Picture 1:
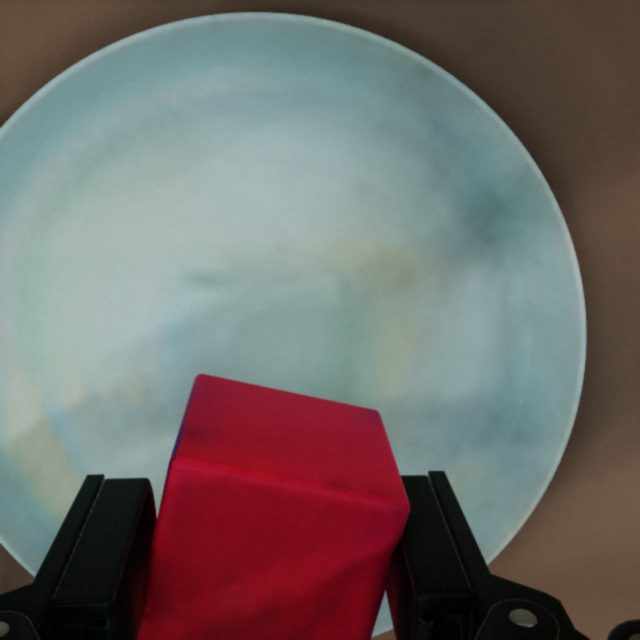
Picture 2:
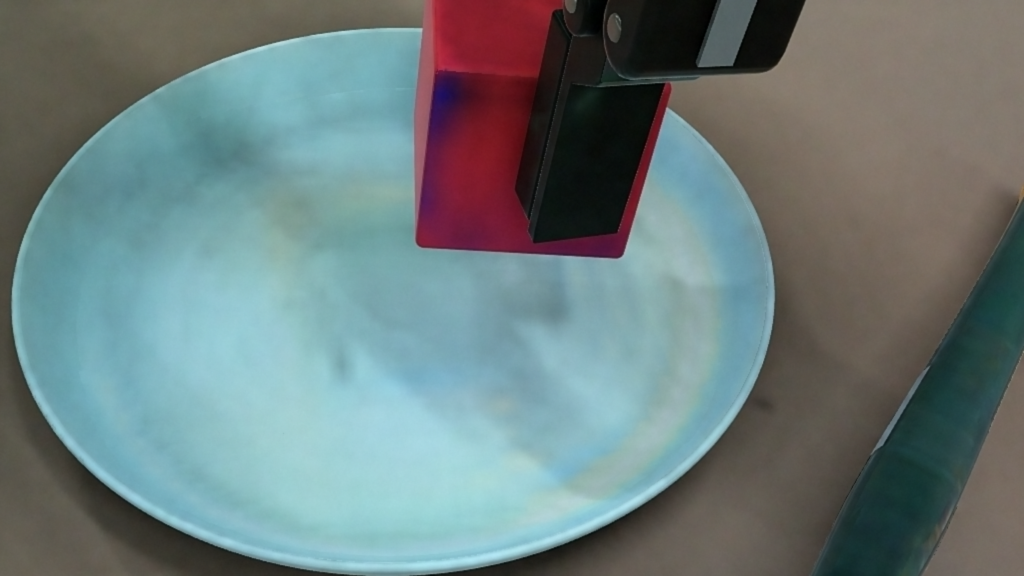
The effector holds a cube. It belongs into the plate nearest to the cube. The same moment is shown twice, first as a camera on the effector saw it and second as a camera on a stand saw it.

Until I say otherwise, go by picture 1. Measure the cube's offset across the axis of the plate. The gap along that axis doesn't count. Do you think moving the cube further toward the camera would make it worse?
No

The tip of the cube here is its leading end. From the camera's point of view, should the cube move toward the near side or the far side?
Toward the near side.

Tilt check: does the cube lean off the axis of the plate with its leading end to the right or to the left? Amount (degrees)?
Right, 1°

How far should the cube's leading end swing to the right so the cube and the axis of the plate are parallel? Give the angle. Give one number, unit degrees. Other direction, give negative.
-1

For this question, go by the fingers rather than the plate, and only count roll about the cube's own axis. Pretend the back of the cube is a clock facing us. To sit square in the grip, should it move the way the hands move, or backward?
It should move backward, 13°.

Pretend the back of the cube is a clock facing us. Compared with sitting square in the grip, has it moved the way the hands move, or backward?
It has moved the way the hands move, 13°.

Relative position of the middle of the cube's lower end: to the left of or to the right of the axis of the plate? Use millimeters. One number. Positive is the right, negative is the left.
+1

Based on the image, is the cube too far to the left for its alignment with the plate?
No

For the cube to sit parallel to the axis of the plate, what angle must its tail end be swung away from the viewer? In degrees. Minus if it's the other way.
-5
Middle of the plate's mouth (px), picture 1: [264, 361]
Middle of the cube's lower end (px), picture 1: [269, 473]
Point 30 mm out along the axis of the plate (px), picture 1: [264, 391]
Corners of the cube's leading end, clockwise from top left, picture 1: [196, 370], [381, 409], [336, 567], [161, 534]
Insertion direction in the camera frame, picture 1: [-0.07, -0.18, 0.98]
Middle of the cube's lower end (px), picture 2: [513, 185]
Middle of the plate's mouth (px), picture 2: [402, 240]
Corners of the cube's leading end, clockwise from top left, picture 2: [413, 116], [599, 129], [623, 262], [414, 251]
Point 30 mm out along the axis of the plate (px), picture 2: [400, 145]
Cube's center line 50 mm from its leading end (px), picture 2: [546, 12]
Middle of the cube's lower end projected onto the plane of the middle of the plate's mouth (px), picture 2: [511, 218]
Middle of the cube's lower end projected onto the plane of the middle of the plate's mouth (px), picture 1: [269, 458]

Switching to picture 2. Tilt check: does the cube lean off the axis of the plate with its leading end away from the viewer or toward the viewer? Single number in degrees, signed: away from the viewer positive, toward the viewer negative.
0

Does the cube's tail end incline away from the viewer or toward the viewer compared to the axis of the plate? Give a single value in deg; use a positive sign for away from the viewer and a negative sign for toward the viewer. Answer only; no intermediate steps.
0
